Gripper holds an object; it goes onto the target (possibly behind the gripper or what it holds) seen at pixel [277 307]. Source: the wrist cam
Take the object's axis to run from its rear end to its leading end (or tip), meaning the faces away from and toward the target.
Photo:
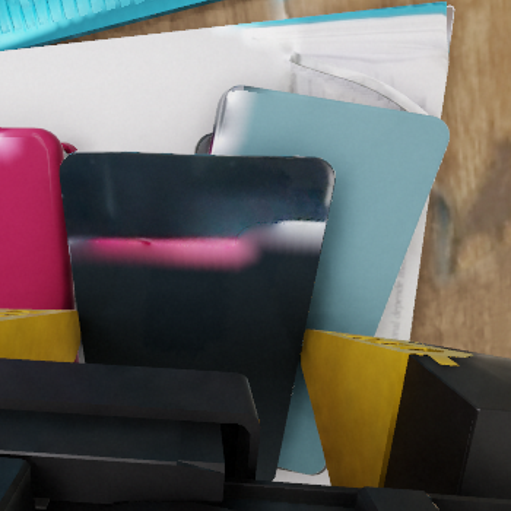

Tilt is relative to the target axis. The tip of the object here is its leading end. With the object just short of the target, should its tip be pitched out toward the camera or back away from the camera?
Back away from the camera

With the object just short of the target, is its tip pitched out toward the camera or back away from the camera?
Out toward the camera

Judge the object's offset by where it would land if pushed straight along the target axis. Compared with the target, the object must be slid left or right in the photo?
Right

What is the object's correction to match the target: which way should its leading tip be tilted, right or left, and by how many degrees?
Right, 5 degrees

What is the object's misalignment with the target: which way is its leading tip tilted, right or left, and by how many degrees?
Left, 5 degrees

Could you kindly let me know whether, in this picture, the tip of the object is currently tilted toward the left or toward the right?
The tip is tilted toward the left.

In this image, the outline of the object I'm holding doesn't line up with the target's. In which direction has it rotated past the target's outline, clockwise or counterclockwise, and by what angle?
Counterclockwise, 8°.

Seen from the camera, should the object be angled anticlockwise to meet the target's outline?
No

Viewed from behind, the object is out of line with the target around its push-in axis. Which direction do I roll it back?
Clockwise

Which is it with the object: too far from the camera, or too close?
Too far from the camera, 13 mm.
